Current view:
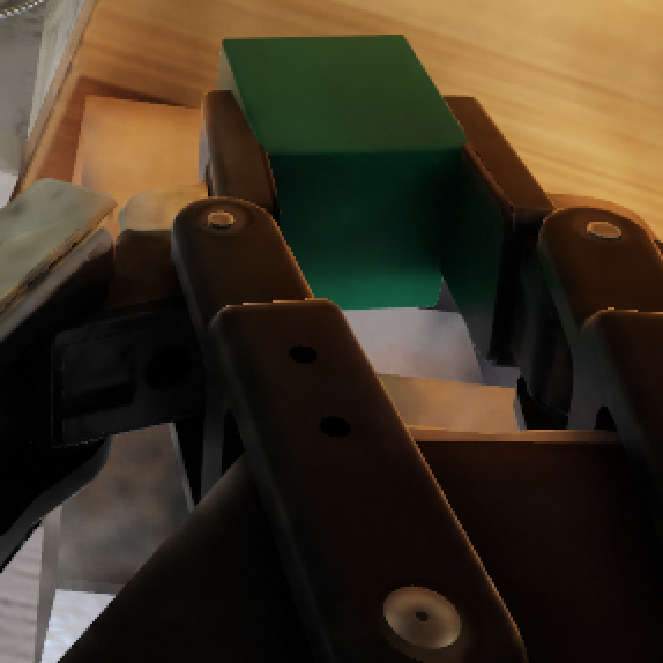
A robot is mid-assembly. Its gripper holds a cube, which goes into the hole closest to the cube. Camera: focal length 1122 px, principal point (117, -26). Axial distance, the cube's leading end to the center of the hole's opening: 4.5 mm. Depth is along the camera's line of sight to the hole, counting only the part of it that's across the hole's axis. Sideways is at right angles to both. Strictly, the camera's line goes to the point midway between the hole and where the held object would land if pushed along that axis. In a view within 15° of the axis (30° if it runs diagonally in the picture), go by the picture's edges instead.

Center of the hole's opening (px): (426, 300)
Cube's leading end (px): (314, 243)
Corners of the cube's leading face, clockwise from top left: (205, 186), (375, 179), (437, 308), (241, 318)
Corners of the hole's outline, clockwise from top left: (317, 219), (494, 241), (551, 392), (346, 369)
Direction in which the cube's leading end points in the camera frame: [-0.04, 0.88, 0.48]
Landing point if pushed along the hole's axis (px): (307, 263)
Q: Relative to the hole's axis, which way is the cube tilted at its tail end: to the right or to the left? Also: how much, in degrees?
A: 7° left
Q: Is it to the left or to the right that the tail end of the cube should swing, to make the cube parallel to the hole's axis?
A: Right
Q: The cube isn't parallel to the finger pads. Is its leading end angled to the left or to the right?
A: Left
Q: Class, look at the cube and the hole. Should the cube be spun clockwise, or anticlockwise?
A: clockwise
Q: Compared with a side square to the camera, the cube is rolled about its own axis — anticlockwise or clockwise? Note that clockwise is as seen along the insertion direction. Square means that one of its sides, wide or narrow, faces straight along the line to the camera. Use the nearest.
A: Anticlockwise
